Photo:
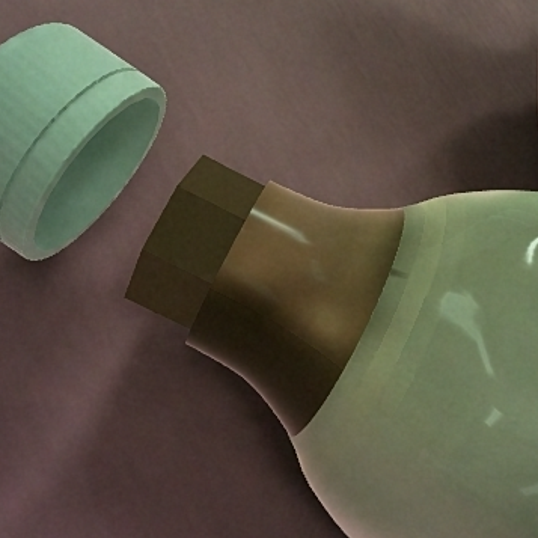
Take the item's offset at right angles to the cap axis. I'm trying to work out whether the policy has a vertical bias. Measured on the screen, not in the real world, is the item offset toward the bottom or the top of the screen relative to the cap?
Bottom
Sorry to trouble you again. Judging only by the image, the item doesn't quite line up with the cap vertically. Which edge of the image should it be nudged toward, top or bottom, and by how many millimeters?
Top, 0.9 mm
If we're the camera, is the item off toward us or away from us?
away from us
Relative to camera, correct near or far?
Near
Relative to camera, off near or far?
Far
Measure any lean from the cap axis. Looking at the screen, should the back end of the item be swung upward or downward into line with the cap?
downward
